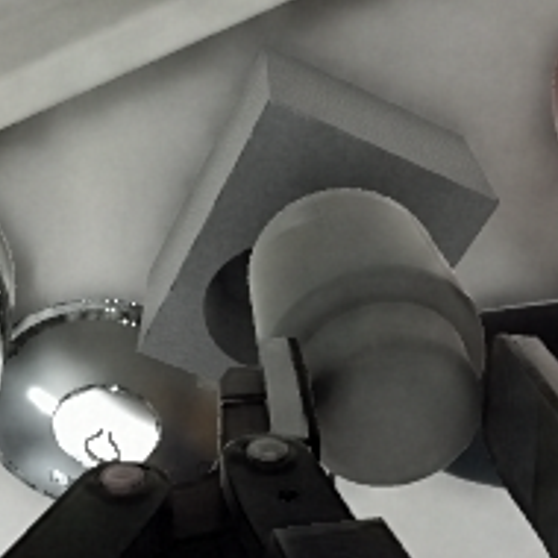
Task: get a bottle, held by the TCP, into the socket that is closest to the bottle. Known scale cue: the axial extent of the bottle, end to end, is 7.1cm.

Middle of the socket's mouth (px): (285, 308)
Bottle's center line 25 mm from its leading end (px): (355, 308)
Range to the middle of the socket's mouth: 25.9 cm
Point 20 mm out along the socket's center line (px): (289, 351)
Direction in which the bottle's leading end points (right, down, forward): [-0.01, -0.33, 0.94]
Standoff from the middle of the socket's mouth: 20.8 mm
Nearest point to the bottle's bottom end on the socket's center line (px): (289, 353)
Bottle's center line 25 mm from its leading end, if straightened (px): (350, 327)
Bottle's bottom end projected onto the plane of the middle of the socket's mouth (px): (331, 228)

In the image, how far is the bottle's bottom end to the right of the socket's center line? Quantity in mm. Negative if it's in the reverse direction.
+14.9

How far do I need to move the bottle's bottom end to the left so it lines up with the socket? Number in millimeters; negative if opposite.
+14.9

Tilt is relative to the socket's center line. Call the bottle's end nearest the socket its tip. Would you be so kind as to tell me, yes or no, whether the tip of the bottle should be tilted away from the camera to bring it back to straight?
No

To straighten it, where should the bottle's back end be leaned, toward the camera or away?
It should be leaned away from the camera.

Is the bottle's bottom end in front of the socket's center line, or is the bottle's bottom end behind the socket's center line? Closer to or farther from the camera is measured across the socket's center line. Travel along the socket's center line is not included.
In front

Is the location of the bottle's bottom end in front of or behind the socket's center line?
In front

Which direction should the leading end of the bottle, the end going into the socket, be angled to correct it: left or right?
right

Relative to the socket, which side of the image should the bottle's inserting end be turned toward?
Right
